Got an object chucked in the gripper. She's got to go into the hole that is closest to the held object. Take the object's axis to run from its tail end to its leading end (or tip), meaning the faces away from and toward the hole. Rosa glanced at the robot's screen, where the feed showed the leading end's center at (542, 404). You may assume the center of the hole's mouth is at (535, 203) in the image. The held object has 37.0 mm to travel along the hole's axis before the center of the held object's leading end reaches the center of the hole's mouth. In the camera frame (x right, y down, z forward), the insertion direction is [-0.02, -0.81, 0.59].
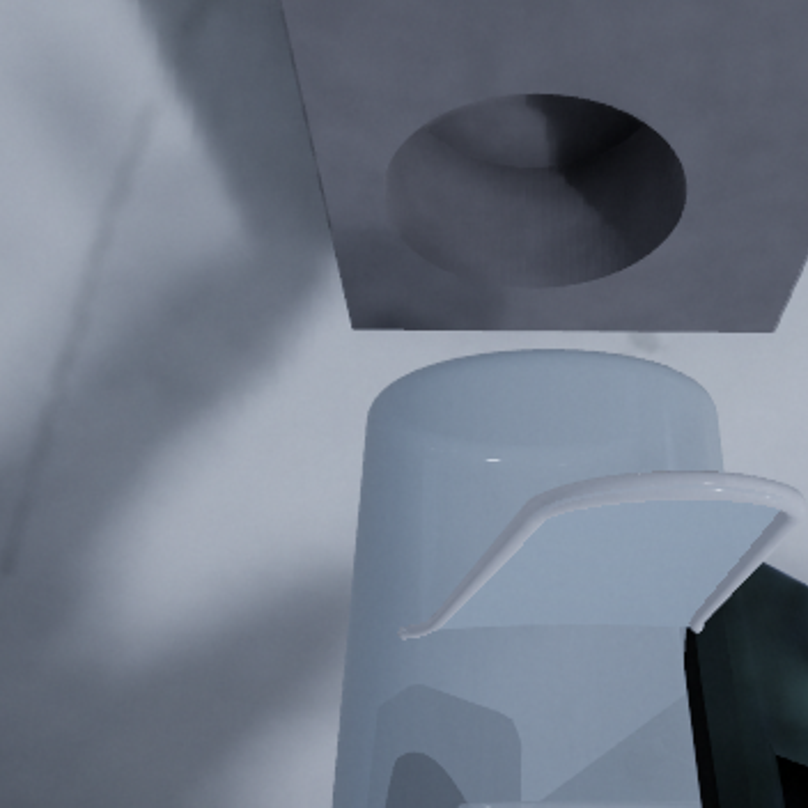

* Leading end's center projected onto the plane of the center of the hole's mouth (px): (538, 189)
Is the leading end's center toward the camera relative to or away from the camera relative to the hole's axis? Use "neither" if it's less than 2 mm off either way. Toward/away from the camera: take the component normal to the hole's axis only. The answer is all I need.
Toward
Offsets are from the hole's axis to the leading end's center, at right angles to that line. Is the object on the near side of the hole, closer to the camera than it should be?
Yes
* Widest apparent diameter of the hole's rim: 304 px
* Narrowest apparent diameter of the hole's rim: 193 px
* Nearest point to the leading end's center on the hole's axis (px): (538, 415)
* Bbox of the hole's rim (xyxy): [382, 93, 686, 288]
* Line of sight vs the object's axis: 72 degrees
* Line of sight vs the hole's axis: 51 degrees
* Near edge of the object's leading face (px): (541, 341)
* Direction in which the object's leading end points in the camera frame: [-0.02, -0.89, 0.45]
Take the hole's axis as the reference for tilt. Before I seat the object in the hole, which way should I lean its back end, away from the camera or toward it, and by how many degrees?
Toward the camera, by 9 degrees.
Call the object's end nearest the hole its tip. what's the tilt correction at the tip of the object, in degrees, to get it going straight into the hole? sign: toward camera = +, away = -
-9°
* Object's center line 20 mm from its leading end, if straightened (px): (544, 554)
